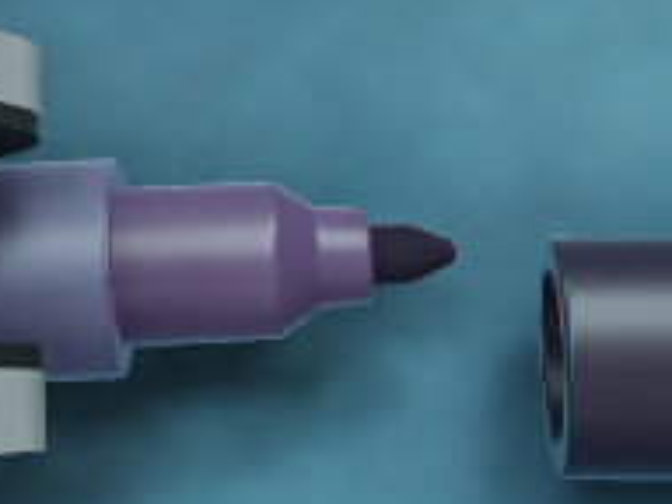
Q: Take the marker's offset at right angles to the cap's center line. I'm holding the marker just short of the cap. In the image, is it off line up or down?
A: up

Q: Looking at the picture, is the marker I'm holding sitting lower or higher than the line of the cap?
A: higher

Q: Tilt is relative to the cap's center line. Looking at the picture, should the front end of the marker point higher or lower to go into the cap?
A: lower

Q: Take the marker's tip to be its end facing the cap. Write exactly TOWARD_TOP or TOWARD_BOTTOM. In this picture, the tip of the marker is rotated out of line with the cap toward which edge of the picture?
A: TOWARD_TOP
